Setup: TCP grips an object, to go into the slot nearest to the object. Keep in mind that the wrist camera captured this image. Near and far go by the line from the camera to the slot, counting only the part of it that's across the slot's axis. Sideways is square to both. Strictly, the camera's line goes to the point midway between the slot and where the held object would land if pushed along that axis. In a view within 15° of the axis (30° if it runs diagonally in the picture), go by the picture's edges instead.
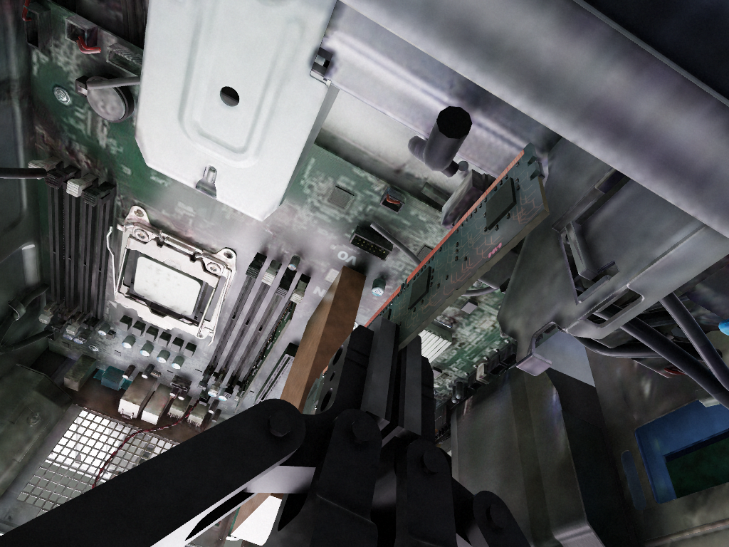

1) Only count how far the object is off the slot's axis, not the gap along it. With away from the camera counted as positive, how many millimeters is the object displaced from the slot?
2.0 mm
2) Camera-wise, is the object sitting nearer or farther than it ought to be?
farther
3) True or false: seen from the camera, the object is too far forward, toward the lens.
False
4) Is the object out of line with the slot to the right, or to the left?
left
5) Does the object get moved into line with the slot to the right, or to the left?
right
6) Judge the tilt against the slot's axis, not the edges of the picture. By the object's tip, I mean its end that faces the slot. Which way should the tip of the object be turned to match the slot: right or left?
Right
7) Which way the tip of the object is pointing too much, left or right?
It points too much to the left.
